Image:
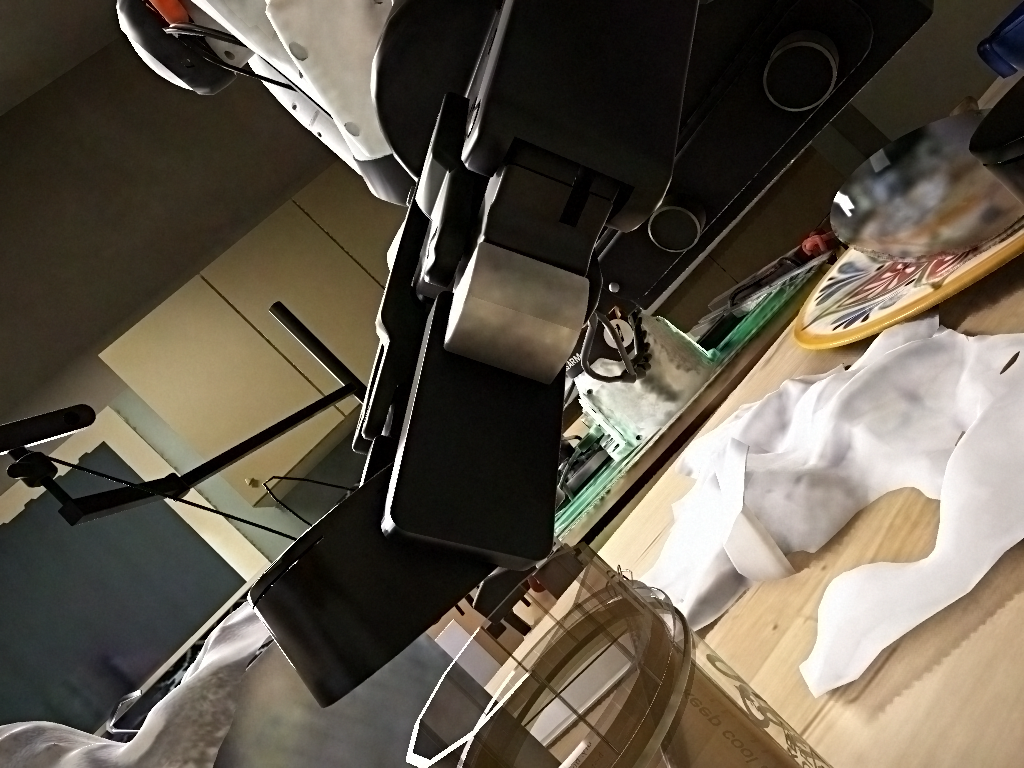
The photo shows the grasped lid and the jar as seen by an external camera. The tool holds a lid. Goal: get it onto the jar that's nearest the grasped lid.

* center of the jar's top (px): [500, 642]
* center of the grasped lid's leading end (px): [451, 593]
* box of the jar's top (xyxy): [406, 542, 592, 766]
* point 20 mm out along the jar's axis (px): [413, 557]
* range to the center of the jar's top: 10.9 cm

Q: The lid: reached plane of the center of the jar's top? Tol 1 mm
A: no
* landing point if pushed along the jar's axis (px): [500, 641]

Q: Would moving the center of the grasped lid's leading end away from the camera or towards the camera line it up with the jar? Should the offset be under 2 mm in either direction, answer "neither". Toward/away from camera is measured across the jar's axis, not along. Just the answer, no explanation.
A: neither

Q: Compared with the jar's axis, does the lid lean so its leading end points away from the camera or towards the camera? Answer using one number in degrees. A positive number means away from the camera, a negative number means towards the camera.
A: -4

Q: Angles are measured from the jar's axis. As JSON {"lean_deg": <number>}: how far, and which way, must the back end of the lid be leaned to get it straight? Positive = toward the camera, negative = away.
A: {"lean_deg": 4}

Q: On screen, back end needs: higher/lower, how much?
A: Lower, 8°
